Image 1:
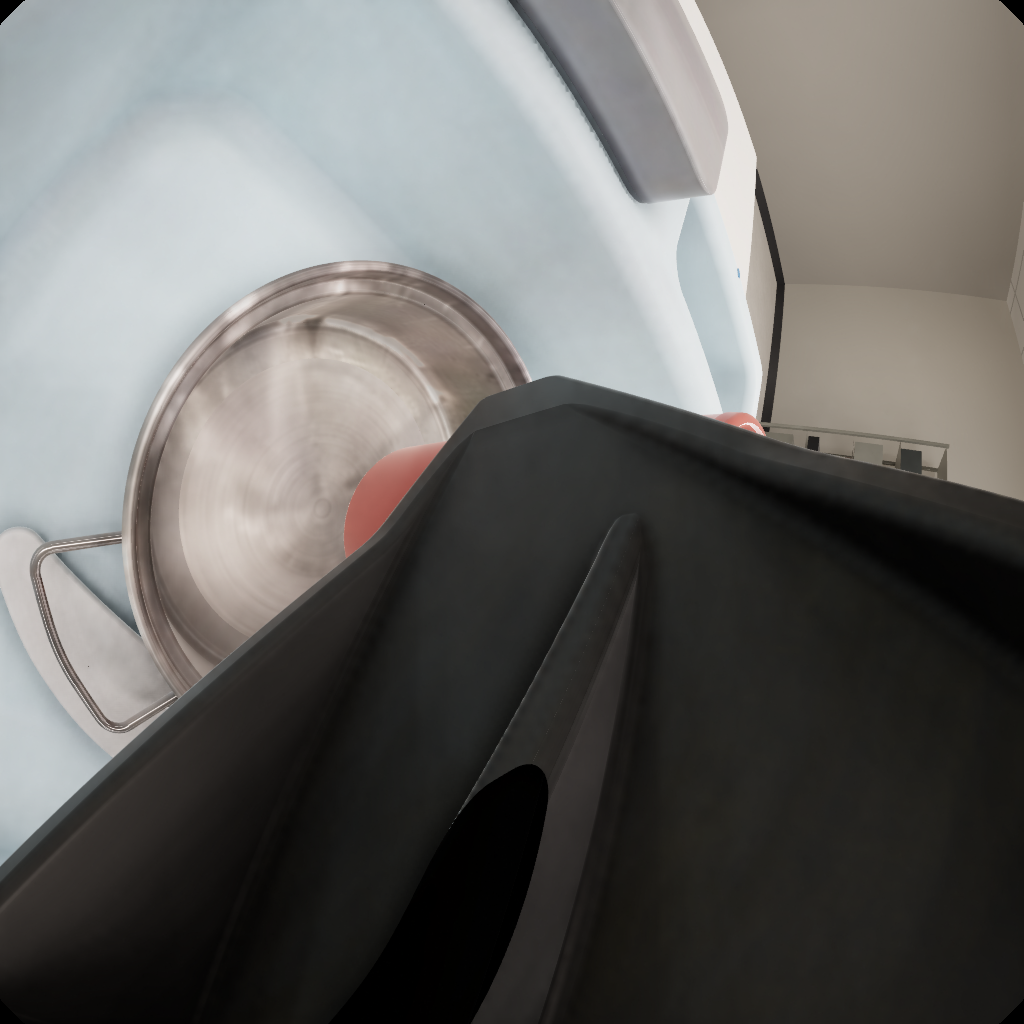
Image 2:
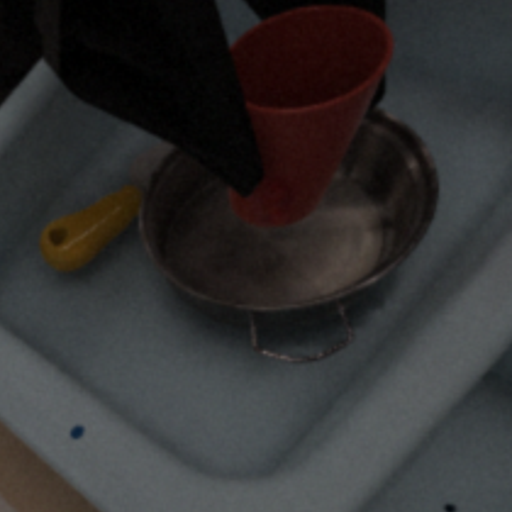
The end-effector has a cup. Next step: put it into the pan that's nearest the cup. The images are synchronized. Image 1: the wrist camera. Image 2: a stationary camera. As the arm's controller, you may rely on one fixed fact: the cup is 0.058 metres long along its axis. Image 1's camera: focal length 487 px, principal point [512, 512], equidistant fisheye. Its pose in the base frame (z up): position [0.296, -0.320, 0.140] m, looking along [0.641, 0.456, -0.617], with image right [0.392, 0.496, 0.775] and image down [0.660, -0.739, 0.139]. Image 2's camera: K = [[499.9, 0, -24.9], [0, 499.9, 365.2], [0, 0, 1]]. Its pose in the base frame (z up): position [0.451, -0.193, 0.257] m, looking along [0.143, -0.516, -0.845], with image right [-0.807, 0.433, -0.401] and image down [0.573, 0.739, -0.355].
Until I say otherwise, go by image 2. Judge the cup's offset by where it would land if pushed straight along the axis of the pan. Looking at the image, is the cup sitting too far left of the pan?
No
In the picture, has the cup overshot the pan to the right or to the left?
It has overshot to the right.
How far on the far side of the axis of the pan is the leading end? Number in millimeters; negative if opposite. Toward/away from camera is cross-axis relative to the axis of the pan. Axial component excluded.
-1.7
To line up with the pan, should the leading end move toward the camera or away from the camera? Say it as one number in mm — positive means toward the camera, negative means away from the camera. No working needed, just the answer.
-1.7
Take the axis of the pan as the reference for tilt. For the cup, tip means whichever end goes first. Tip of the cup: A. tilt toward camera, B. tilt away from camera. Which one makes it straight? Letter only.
B
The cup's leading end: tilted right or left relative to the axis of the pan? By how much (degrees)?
Left, 1 degree
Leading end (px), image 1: [414, 529]
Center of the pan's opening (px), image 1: [397, 532]
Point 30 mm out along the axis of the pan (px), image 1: [524, 566]
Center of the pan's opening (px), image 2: [271, 196]
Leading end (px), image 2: [274, 195]
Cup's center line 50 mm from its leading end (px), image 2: [296, 81]
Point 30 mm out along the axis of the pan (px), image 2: [280, 140]
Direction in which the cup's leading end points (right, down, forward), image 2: [0.37, 0.40, 0.84]
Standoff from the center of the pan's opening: 2.9 mm
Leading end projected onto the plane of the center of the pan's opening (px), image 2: [273, 200]
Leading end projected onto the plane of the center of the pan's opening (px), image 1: [405, 527]
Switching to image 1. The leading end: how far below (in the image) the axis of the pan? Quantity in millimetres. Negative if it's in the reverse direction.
-1.3
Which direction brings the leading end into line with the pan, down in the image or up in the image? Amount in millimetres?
Down, 1.3 mm
